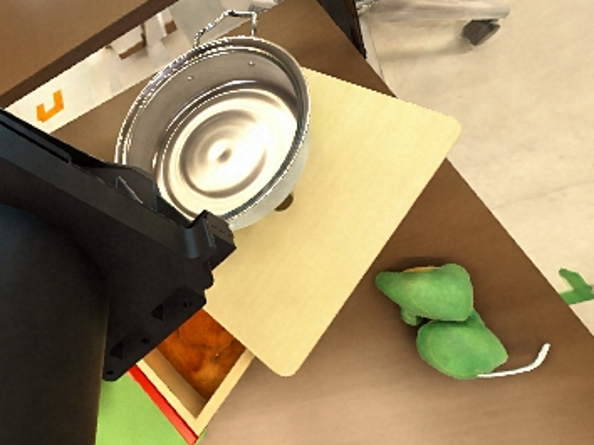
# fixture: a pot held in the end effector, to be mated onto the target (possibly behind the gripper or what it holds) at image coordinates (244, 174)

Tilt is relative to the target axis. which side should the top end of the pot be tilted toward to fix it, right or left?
right
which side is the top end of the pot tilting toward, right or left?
left
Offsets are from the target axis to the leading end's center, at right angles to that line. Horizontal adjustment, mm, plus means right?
6 mm
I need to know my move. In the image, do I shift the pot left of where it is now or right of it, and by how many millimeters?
Right of it, 6 mm
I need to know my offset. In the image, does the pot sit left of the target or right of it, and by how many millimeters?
Left of it, 6 mm
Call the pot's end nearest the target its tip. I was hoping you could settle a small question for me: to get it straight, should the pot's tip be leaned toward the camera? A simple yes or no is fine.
No
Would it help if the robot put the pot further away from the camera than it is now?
No
